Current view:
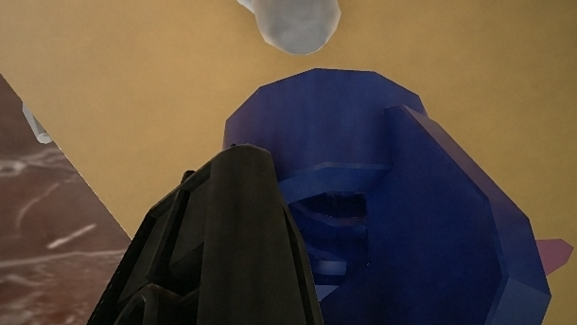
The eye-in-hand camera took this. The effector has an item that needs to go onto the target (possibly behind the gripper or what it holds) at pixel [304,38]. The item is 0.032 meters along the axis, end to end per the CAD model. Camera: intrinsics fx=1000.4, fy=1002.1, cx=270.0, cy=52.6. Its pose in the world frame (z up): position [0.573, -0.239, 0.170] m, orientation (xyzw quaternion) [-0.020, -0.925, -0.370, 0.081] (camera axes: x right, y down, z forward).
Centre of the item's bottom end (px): (326,141)
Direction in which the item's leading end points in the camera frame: [-0.04, -0.68, 0.73]
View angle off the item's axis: 48 degrees
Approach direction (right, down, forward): [-0.17, -0.68, 0.71]
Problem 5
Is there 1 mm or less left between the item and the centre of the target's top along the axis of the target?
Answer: No
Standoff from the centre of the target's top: 12.1 mm
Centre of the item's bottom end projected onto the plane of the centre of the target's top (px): (304,59)
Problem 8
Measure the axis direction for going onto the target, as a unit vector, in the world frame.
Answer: [0.00, 0.00, -1.00]
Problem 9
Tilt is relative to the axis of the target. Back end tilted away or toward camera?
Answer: toward
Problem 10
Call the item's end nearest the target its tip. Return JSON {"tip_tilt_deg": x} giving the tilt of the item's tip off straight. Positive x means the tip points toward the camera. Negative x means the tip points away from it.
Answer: {"tip_tilt_deg": -2}
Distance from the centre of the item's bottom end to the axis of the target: 3.0 mm
